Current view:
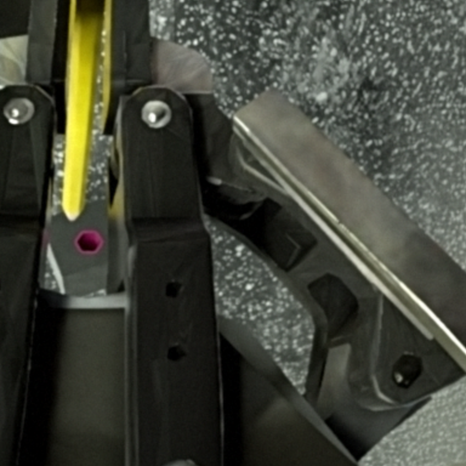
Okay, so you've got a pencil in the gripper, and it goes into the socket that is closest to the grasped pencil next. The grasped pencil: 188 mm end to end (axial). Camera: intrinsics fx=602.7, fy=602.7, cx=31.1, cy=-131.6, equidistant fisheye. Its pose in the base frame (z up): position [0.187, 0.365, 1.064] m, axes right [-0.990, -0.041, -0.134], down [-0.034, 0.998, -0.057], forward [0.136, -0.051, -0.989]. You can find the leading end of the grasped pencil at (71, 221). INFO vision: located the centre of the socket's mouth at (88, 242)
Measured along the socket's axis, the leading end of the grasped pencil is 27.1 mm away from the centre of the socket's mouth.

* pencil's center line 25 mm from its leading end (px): (74, 188)
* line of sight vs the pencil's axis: 27°
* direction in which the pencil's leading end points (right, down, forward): [0.01, 0.87, 0.49]
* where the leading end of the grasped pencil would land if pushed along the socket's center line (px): (74, 252)
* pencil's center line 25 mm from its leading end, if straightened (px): (68, 187)

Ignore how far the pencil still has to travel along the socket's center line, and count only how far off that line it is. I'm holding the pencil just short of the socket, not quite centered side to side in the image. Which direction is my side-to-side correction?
Rightward.

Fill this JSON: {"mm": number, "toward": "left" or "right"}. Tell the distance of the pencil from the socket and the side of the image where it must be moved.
{"mm": 6, "toward": "right"}

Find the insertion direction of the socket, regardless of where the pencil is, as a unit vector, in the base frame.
[-0.06, 0.85, -0.53]

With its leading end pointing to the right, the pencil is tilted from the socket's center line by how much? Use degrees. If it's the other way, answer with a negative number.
-5

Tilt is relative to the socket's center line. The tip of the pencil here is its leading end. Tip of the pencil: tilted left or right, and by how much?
Left by 5°

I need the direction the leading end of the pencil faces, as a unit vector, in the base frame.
[0.03, 0.85, -0.53]

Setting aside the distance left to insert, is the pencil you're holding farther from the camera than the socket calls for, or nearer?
Nearer

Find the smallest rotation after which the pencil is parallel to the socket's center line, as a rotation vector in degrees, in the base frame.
[0, 3, 4]
